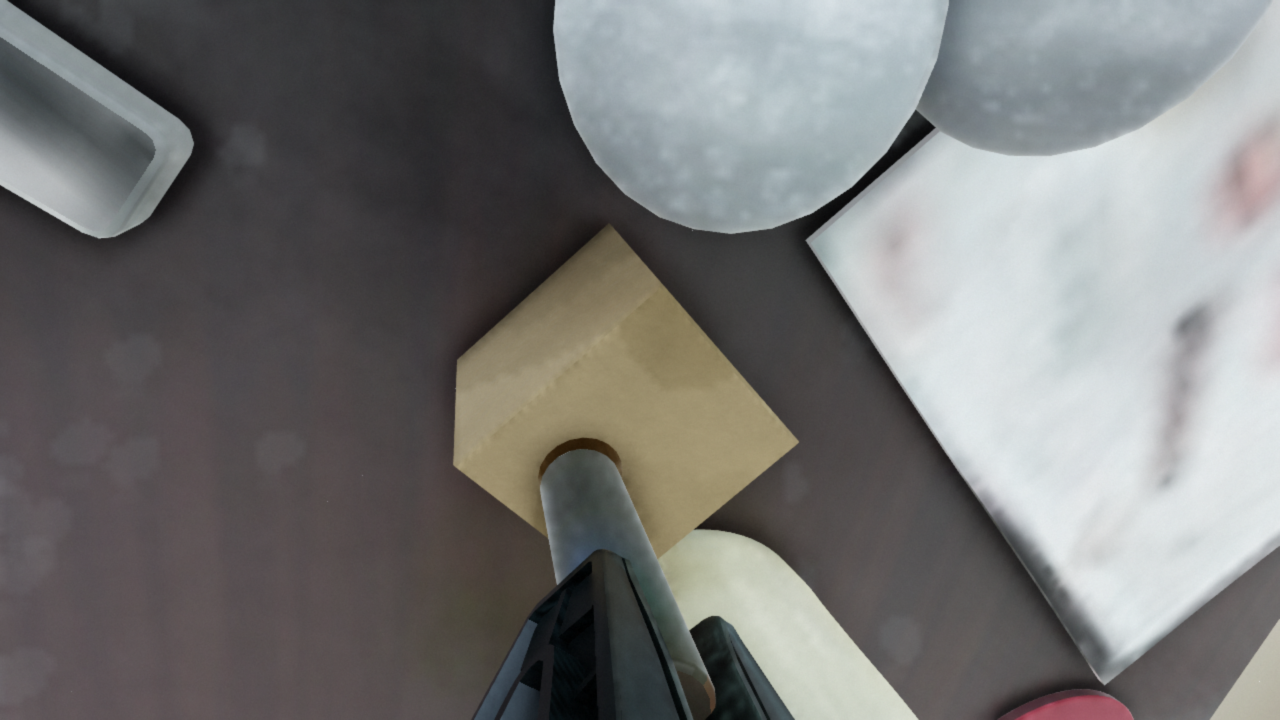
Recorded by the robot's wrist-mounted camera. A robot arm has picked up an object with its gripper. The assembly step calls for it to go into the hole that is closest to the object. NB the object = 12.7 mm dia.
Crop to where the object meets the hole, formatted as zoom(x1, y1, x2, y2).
zoom(480, 400, 730, 650)
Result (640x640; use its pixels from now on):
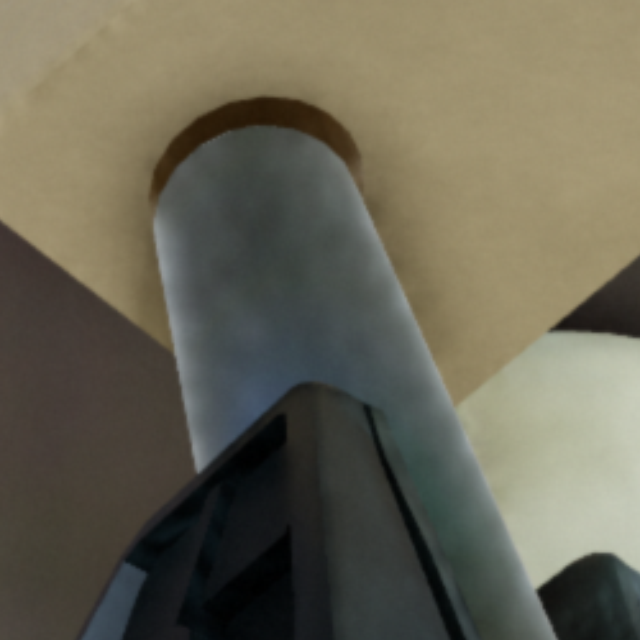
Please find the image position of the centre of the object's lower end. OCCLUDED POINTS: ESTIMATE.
[256, 215]
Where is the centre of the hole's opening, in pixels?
[258, 190]
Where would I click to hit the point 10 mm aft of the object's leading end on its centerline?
[281, 295]
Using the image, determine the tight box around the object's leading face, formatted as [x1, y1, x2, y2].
[153, 120, 356, 307]
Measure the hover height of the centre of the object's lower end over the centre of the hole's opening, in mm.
2.9
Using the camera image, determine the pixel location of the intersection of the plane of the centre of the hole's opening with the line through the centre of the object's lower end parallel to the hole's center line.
[249, 189]
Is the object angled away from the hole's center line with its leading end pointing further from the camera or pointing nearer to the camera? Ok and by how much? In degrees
7° further
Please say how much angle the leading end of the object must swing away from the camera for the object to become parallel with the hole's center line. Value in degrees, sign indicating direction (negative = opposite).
-7
